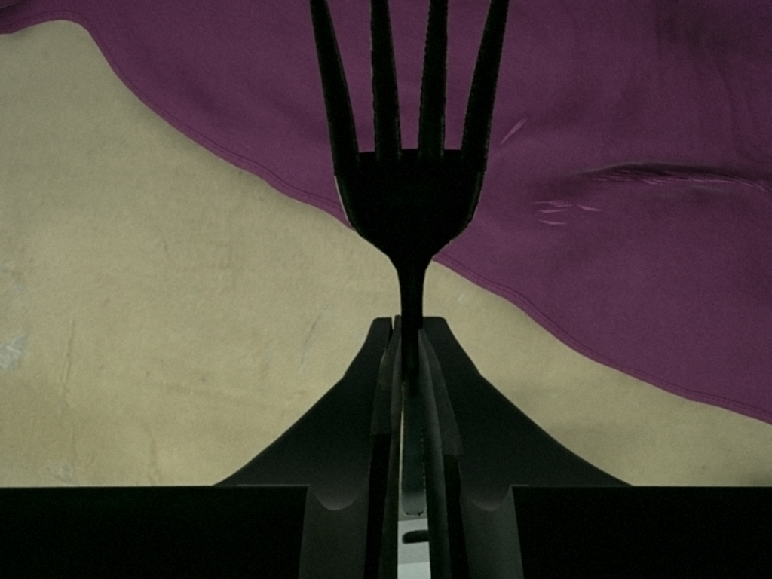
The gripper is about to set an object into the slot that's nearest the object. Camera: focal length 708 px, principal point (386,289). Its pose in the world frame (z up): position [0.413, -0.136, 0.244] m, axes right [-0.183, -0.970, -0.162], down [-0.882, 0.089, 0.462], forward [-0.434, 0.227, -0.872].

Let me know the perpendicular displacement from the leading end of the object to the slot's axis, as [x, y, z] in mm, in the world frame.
[-1.8, 2.8, 2.9]
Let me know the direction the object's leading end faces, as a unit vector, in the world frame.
[-0.86, 0.21, -0.46]
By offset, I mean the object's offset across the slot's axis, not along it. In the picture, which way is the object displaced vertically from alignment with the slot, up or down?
Up
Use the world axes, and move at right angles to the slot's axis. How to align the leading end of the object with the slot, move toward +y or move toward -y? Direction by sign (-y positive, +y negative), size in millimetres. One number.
-3
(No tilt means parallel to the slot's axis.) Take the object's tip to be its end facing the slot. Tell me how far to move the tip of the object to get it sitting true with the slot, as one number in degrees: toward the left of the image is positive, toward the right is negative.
-17°
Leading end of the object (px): (413,514)
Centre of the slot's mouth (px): (417,536)
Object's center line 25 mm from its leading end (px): (413,491)
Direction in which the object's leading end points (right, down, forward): [0.03, 0.56, 0.83]
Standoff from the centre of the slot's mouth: 14 mm
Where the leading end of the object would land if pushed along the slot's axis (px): (425,526)
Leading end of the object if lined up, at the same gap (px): (405,525)
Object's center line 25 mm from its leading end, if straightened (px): (390,491)
